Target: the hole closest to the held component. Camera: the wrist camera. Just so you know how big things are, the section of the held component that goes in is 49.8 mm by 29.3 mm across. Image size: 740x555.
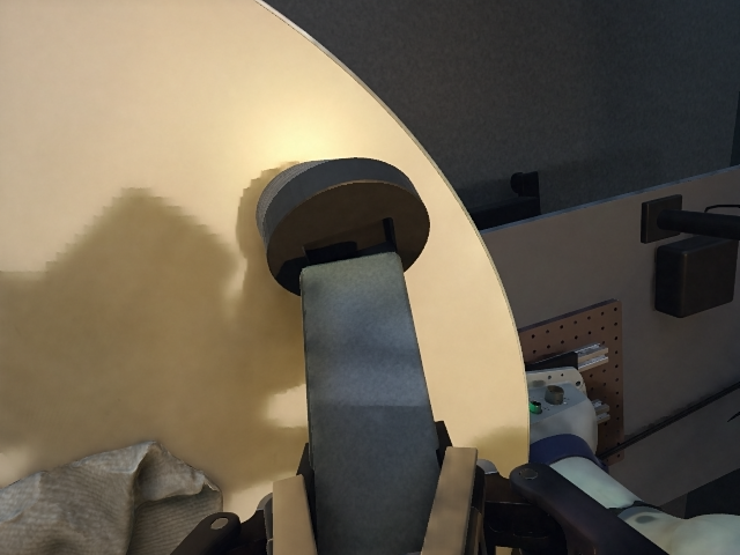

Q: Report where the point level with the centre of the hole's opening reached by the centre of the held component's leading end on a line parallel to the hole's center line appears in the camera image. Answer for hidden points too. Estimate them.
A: [342, 242]

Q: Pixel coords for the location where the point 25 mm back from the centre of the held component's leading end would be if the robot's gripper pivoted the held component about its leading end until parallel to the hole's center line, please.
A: [366, 311]

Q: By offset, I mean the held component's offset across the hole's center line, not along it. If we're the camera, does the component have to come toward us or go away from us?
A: away from us

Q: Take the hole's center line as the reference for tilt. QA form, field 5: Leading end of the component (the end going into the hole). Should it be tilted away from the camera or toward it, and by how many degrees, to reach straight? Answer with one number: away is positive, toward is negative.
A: 4°

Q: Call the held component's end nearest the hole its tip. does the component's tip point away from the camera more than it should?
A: no

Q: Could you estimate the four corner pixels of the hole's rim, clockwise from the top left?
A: [300, 245], [392, 216], [397, 252], [314, 279]

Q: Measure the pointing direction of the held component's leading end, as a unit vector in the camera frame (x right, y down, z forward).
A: [-0.13, -0.83, 0.54]

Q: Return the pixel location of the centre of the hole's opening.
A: [351, 249]

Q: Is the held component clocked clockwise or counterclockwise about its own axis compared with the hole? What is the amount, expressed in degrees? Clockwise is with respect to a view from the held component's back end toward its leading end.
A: 1° clockwise

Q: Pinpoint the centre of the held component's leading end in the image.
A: [353, 272]

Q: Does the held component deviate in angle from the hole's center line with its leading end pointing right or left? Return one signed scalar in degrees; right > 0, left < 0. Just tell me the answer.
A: 10

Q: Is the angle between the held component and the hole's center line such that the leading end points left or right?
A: right

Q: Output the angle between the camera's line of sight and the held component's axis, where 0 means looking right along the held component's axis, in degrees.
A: 56

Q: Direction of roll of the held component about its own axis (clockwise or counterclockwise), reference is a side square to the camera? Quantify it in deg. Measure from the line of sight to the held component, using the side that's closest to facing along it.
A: 4° counterclockwise

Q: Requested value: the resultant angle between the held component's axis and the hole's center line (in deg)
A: 10
